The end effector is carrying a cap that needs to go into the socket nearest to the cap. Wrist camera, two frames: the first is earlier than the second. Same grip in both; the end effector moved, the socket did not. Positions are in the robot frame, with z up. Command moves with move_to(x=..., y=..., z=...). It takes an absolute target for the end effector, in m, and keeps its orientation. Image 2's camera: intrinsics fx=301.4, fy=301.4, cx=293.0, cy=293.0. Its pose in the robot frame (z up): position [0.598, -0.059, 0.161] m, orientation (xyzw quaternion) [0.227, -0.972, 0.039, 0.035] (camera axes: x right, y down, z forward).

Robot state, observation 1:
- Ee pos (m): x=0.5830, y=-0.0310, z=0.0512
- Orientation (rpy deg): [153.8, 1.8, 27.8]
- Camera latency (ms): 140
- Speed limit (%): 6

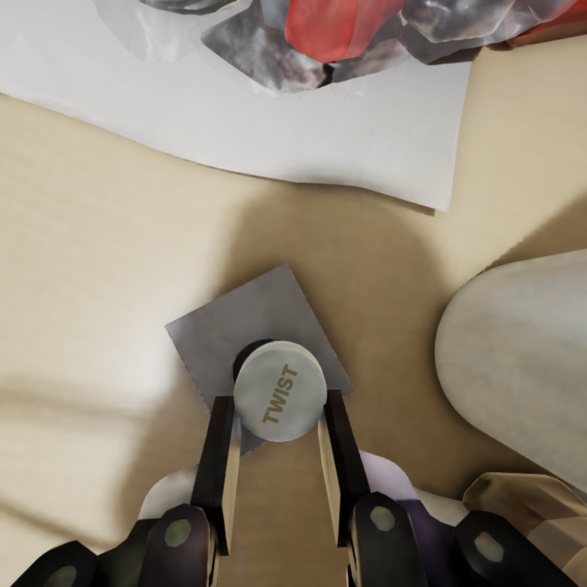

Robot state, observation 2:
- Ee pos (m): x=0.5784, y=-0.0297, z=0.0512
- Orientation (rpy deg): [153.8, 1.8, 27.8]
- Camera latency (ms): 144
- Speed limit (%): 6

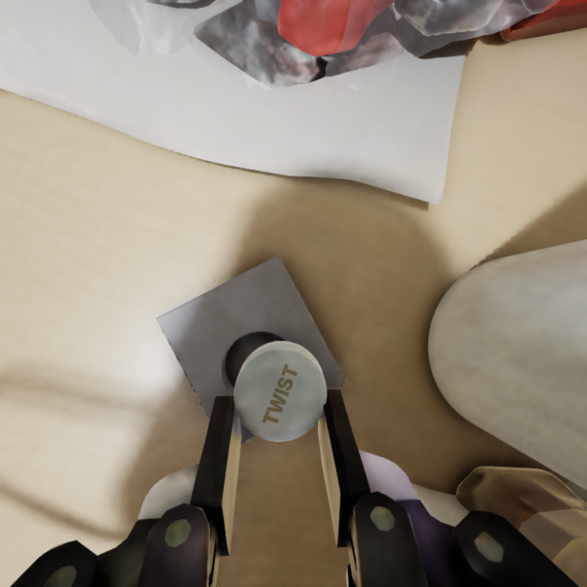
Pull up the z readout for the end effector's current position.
0.0512
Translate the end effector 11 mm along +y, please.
move_to(x=0.5784, y=-0.0187, z=0.0512)
